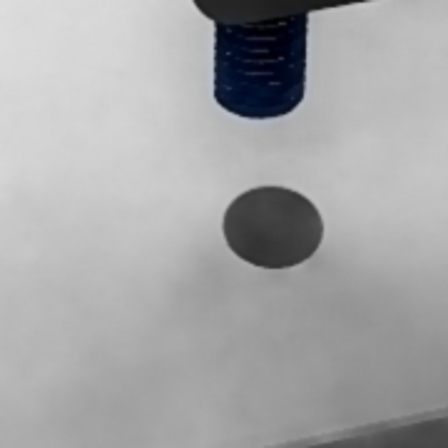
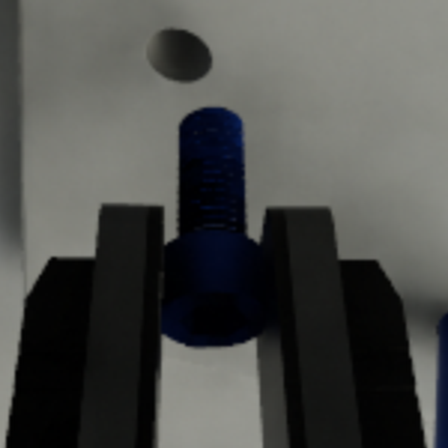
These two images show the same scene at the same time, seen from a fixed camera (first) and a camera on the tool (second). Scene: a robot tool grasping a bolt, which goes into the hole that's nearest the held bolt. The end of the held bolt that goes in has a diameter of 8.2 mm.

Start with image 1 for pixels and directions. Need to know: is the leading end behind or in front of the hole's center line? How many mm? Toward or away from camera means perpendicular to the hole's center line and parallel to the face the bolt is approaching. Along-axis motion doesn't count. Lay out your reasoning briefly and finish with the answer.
Image 1: leading end at [259, 94], hole at [272, 226]
Image 2: leading end at [211, 126], hole at [178, 56]
Let g be the gap along the axis, d the offset away from image 1's camera, and s the offset to the right in image 1
s ≈ -1.5 mm
In image 1 it looks 11.9 mm out along the axis: 0.57 g + 0.82 d = 11.9
In image 2 it looks 6.9 mm across the axis (right is positive): 0.99 d - 0.16 s = 6.9
Solving: g = 11.2 mm, d = 6.7 mm
So: 6.7 mm behind
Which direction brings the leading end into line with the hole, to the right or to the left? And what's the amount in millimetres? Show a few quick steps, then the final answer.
Leading end at [259, 94], hole at [272, 226]
Gap along the axis ≈ 11.1 mm
Pushed straight in, it lands at [258, 166]
Its miss has a component of 16.0 px to the left
Scale that way ≈ 10.81 px/mm
Offset = 16.0 / 10.81 = 1.5 mm
So: 1.5 mm right
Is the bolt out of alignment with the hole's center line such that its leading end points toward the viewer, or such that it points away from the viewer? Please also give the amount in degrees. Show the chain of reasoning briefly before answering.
If it were straight, the bolt would be seen about 38° from end-on
It's seen about 52° from end-on
Its rear end leans 52 - 38 = 14° away from the viewer, so its leading end points toward the viewer
So: 14 deg toward
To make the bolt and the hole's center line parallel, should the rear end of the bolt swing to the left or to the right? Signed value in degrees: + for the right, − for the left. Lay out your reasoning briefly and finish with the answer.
Leading end at [259, 94]
10 mm back along its center line: [261, 6]
If it were straight, that would be at [260, 24]
The difference has a component of 0.9 px to the right
At about 11.44 px/mm, that's 0.9 / 11.44 = 0.1 mm
Its rear end leans asin(0.1 / 10) = 1° that way, so its leading end points to the left
So: -1
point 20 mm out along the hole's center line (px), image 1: [276, 93]
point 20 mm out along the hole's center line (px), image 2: [141, 158]
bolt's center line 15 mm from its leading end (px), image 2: [212, 222]
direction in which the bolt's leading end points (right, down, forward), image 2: [-0.04, -0.78, 0.62]
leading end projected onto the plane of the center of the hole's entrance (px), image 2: [227, 72]
